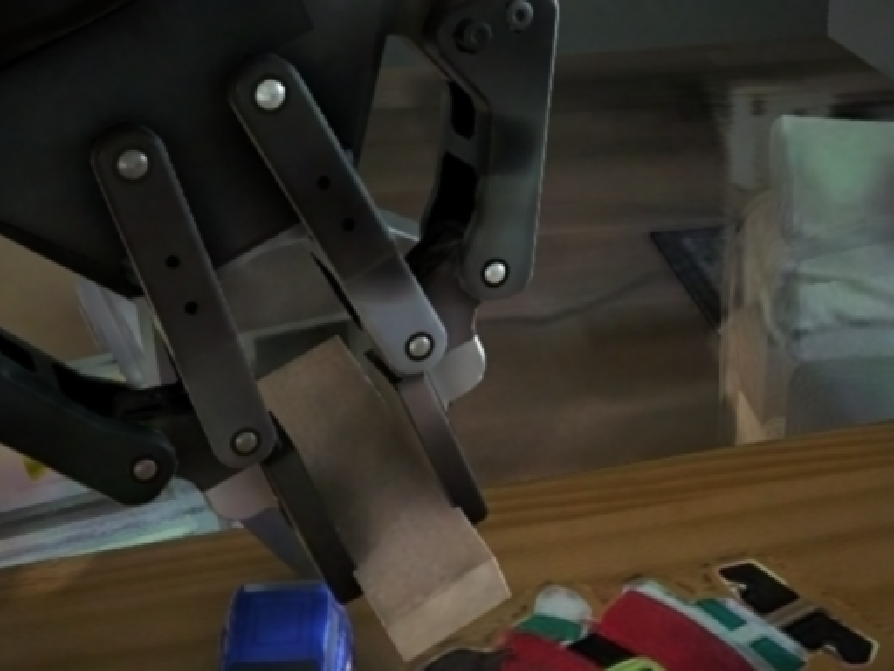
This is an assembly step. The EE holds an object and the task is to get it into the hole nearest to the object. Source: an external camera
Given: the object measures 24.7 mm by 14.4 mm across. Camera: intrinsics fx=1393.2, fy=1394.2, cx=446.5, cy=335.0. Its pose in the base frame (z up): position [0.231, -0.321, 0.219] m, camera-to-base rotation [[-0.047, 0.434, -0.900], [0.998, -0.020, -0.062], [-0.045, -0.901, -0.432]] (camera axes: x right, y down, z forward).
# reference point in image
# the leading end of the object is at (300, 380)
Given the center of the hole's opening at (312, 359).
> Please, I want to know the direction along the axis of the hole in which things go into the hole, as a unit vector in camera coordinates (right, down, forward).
[-0.38, -0.38, 0.84]
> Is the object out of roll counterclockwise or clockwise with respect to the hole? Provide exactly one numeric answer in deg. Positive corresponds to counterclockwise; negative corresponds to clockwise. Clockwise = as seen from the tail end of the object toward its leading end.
+21
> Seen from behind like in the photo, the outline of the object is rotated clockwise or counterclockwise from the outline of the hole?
counterclockwise
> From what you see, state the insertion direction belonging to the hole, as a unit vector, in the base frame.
[-0.91, -0.43, 0.00]
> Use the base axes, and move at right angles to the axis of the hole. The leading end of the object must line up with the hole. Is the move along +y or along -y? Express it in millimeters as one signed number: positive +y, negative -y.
+5.1
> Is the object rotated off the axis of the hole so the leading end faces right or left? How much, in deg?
Left, 5°
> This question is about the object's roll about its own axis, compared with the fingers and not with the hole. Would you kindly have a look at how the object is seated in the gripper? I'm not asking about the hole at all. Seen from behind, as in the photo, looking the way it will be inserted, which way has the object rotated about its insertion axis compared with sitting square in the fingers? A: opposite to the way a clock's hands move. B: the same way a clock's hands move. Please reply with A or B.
A
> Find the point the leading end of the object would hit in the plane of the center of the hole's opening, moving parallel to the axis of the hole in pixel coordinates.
(289, 365)
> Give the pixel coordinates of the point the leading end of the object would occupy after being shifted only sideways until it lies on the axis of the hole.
(323, 373)
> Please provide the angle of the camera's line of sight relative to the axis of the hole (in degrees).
30°
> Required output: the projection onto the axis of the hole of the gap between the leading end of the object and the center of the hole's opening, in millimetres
8.6 mm
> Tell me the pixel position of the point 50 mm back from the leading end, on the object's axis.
(393, 524)
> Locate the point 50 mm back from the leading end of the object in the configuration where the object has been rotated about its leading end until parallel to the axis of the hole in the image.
(373, 483)
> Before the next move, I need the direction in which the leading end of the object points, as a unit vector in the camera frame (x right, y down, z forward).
[-0.46, -0.57, 0.68]
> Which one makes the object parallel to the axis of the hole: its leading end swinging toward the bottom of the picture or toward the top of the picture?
Down
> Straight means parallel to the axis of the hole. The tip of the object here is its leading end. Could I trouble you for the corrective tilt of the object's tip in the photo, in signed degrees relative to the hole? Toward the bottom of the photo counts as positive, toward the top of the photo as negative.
+14°
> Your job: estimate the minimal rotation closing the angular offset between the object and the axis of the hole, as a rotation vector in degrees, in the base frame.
[6, -13, -5]
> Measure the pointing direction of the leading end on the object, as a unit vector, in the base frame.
[-0.84, -0.49, 0.24]
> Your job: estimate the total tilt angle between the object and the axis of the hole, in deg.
15°
